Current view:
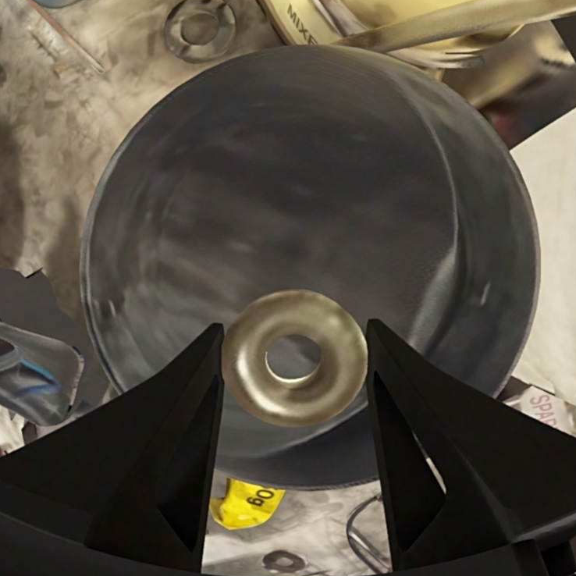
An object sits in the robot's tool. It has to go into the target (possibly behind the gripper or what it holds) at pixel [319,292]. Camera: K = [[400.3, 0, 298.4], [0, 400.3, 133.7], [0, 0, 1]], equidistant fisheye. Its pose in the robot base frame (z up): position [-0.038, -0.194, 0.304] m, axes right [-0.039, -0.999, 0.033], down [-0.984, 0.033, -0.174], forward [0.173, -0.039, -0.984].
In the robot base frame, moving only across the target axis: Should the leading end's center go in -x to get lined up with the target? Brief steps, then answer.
Move right ≈ 10.9 mm, along [0.13, -0.99, 0.00]
Move away from the camera ≈ -16.1 mm, along [-0.99, -0.13, 0.00]
x: 10.9 × 0.13 + -16.1 × -0.99 = 17.4 mm
=> No

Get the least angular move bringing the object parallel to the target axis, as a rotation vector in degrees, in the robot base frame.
[0, -9, 0]

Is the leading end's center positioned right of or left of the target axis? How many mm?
Left, 10.9 mm

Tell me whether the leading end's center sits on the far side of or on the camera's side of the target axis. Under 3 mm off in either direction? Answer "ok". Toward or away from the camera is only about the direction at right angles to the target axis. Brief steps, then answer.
Leading end at (294, 354), target at (319, 292)
Gap along the axis ≈ 6.2 mm
Pushed straight in, it lands at (293, 347)
Its miss has a component of 48.9 px away from the camera
Scale that way ≈ 3.04 px/mm
Offset = 48.9 / 3.04 = 16.1 mm
=> Far side

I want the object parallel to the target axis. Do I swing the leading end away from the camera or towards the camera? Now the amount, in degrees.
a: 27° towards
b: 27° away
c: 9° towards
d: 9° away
c

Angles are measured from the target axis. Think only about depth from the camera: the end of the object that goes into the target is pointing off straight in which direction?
Away from the camera

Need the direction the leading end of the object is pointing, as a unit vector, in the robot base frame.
[-0.15, -0.01, -0.99]
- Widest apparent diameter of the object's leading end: 135 px
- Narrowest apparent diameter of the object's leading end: 125 px
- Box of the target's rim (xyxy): [84, 51, 535, 487]
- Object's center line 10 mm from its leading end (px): (294, 362)
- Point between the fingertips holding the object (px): (294, 339)
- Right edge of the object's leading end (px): (361, 341)
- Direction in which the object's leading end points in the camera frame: [-0.02, 0.32, 0.95]
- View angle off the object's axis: 13°
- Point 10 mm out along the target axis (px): (323, 300)
